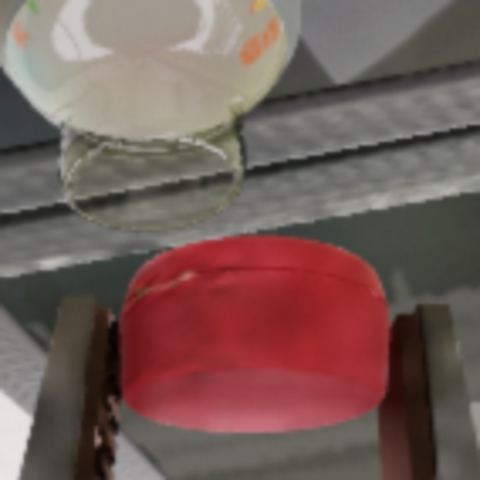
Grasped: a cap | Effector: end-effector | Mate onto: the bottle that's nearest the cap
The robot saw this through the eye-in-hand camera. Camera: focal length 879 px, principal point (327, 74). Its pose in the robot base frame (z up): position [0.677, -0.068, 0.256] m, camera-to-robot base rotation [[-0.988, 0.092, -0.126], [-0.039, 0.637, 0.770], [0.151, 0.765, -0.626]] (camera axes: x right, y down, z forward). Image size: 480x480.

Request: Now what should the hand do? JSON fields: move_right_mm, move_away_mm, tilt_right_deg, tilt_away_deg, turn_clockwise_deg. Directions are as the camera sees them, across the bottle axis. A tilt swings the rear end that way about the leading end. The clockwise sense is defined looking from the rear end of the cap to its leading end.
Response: {"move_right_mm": -15.0, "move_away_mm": 3.9, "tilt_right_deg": 7, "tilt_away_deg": -5, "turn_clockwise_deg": 0}
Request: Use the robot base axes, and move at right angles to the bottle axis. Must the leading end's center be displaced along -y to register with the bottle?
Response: No
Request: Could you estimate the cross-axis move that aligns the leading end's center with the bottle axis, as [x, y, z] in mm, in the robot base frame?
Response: [15.1, 3.4, 0.0]
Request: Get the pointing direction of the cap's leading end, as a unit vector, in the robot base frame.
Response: [-0.12, -0.09, -0.99]
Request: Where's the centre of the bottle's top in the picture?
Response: (155, 187)
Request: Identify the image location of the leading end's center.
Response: (257, 282)
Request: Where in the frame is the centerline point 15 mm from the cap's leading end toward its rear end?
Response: (255, 383)
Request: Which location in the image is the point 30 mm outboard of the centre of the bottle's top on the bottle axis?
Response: (160, 360)
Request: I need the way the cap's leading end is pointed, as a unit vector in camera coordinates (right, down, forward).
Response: [-0.03, -0.82, 0.57]
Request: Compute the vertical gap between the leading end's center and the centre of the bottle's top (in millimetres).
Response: 21 mm
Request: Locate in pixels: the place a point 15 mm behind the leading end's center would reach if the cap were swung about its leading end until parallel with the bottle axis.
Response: (267, 379)
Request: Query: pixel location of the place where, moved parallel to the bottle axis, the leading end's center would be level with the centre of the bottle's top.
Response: (244, 166)
